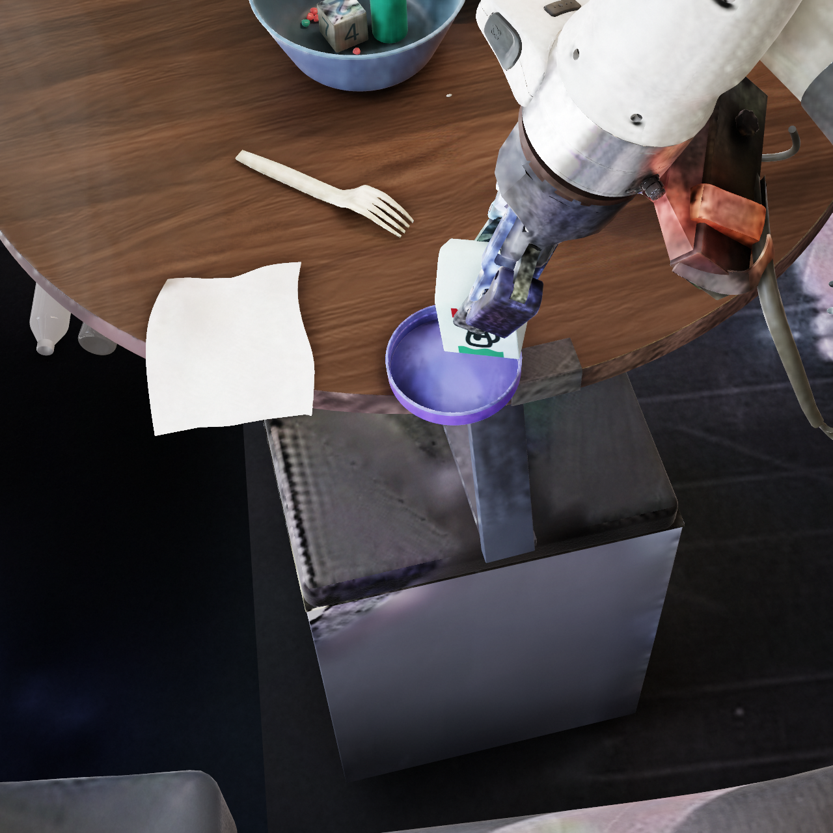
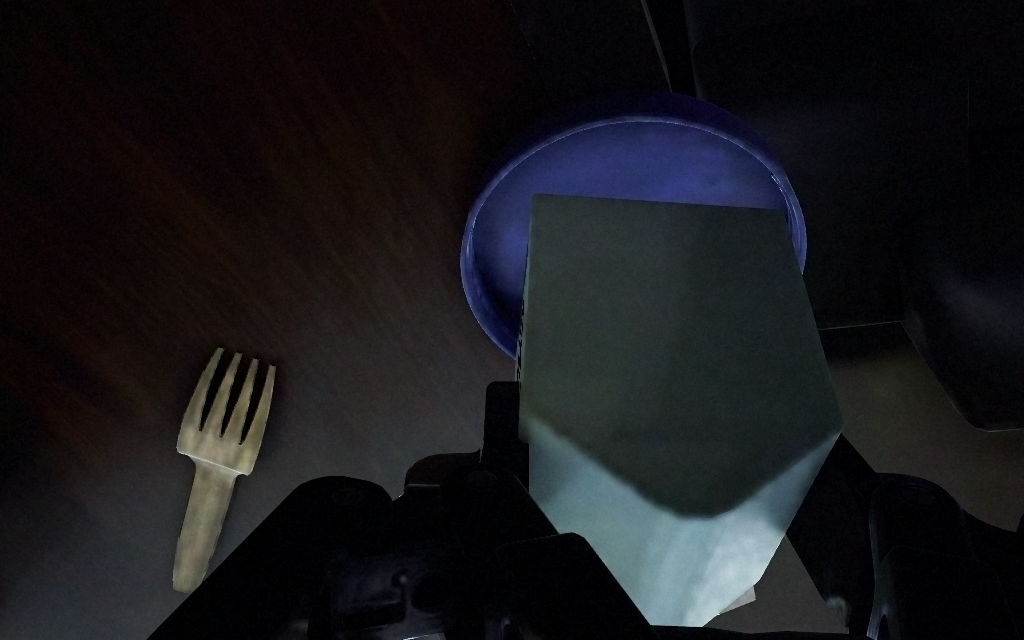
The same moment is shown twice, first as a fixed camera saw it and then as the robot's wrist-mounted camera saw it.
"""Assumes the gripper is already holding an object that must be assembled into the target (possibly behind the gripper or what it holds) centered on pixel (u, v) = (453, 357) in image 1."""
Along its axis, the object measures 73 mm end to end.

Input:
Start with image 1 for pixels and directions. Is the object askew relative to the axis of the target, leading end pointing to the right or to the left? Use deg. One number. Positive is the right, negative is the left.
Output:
6
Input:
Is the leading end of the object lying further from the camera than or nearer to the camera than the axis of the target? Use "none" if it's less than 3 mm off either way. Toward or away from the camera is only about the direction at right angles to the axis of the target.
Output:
none
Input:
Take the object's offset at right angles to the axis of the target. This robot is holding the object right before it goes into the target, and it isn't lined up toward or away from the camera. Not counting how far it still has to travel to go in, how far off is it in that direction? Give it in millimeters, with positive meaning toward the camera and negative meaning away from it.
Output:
+1 mm
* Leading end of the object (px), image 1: [488, 324]
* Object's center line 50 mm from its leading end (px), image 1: [481, 277]
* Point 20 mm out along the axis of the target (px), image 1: [453, 340]
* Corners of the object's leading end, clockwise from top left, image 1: [459, 290], [533, 297], [519, 359], [443, 352]
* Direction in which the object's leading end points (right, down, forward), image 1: [0.13, 0.53, 0.84]
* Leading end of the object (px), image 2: [637, 290]
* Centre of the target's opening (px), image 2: [630, 270]
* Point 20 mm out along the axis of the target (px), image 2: [634, 317]
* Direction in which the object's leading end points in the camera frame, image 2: [0.03, -0.72, 0.70]
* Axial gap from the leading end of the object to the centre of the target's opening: 39 mm
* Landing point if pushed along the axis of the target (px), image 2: [628, 196]
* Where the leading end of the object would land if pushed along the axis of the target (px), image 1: [488, 358]
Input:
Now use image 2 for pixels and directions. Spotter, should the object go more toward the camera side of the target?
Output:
No
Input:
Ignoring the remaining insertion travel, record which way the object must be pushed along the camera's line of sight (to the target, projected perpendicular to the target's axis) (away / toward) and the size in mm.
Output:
Away, 24 mm
